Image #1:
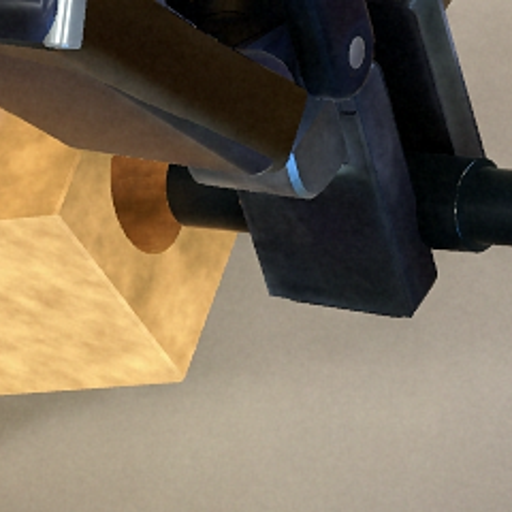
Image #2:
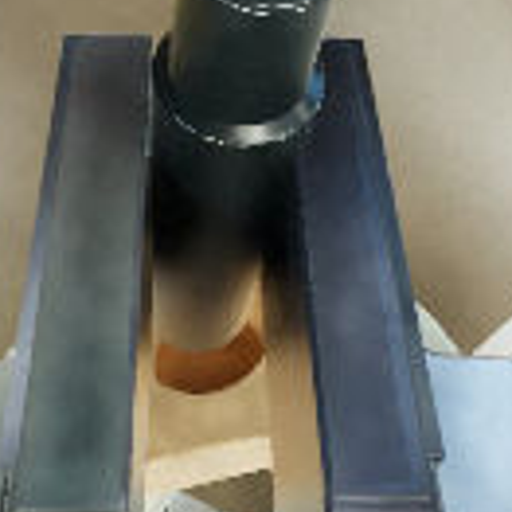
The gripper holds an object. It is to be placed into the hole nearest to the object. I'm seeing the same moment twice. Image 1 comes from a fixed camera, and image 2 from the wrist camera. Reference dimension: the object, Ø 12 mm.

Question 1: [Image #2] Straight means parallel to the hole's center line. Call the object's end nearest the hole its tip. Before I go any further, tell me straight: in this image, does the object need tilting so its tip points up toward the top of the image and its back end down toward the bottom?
Yes

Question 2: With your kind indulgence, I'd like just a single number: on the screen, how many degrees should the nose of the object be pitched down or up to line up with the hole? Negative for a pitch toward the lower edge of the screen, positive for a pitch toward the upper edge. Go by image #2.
+5°

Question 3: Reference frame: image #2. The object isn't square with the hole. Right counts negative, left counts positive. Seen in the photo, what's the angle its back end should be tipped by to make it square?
7°

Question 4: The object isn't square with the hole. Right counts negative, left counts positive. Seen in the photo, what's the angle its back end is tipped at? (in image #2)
-7°
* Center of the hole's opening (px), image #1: (148,185)
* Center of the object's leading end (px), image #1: (191,181)
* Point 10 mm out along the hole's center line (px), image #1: (213,179)
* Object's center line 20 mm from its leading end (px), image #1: (319,191)
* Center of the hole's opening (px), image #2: (200,314)
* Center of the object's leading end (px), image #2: (196,300)
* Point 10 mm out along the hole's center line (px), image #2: (195,292)
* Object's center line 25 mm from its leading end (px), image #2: (215,200)
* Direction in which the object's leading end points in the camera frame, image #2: [-0.09, 0.60, 0.80]
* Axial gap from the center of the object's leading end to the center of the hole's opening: 6.5 mm
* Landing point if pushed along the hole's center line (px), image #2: (199,314)
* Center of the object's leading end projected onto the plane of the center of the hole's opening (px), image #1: (149,185)

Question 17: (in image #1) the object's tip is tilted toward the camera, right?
no

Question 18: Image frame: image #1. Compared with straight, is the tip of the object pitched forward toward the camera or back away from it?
The tip is pitched back away from the camera.
